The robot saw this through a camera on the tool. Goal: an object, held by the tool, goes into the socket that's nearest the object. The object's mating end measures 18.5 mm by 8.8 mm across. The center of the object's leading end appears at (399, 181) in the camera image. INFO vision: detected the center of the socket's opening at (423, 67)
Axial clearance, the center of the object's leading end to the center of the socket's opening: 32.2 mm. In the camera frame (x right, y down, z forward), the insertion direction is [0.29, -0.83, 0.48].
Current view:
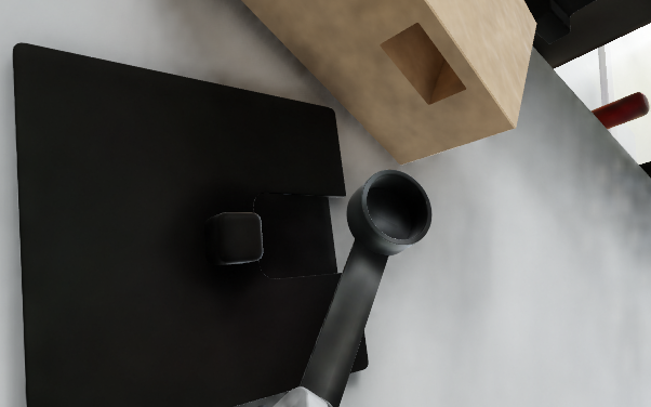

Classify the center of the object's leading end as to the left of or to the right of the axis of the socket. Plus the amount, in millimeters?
Right, 4.0 mm
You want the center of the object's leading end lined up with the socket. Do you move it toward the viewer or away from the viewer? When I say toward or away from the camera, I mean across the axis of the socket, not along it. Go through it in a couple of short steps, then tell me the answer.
Leading end at (399, 181), socket at (423, 67)
Gap along the axis ≈ 32.2 mm
Pushed straight in, it lands at (430, 92)
Its miss has a component of 21.7 px away from the viewer
Scale that way ≈ 2.89 px/mm
Offset = 21.7 / 2.89 = 7.5 mm
=> Toward
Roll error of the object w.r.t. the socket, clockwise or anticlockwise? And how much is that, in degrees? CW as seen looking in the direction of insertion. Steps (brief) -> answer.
Across its leading end, its midline runs from (382, 172) to (416, 191)
Matched to the socket, that would run from (387, 169) to (411, 193)
So it's rolled about 21° anticlockwise
=> Anticlockwise, 21°
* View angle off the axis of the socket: 41°
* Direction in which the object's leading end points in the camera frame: [0.28, -0.83, 0.47]
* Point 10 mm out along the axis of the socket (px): (414, 92)
